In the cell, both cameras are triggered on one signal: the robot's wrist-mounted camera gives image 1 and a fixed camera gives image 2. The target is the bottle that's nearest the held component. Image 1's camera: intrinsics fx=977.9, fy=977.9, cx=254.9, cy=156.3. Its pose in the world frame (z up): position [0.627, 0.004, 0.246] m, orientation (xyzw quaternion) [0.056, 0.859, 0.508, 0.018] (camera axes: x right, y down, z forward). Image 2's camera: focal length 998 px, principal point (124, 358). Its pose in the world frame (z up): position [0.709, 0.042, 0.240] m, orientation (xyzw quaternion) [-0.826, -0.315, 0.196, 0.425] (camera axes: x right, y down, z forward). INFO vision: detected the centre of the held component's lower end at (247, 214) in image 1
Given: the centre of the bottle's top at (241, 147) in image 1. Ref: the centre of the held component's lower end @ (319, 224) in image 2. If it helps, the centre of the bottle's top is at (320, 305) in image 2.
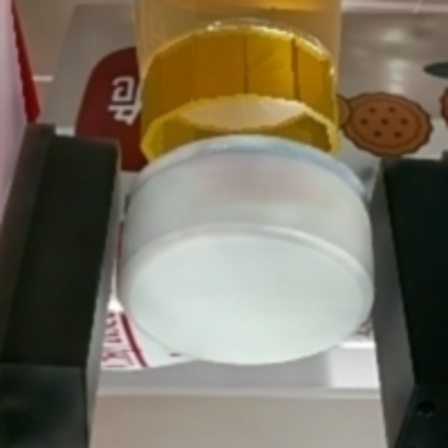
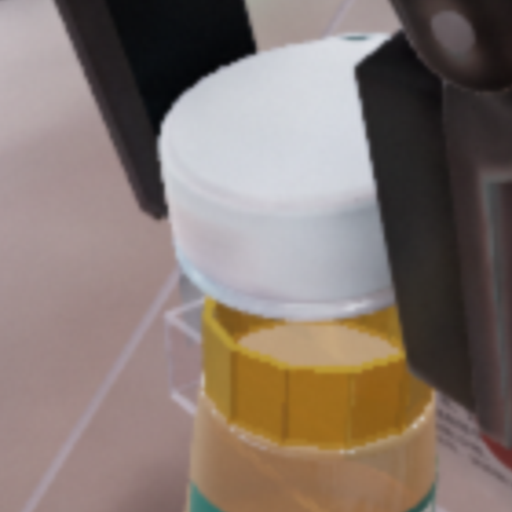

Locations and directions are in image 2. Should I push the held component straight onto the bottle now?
No. Tilt the held component's tail end 6° right and 10° away from the camera, pivoting on its leading end. Then guide it straight on.
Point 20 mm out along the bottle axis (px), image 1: (243, 259)
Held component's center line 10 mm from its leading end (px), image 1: (246, 266)
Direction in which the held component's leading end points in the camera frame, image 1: [0.01, -0.76, 0.65]
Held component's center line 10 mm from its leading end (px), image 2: (315, 161)
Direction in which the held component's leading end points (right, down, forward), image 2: [0.19, 0.71, 0.67]
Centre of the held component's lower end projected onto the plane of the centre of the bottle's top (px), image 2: (315, 303)
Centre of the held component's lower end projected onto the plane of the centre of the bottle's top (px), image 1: (245, 147)
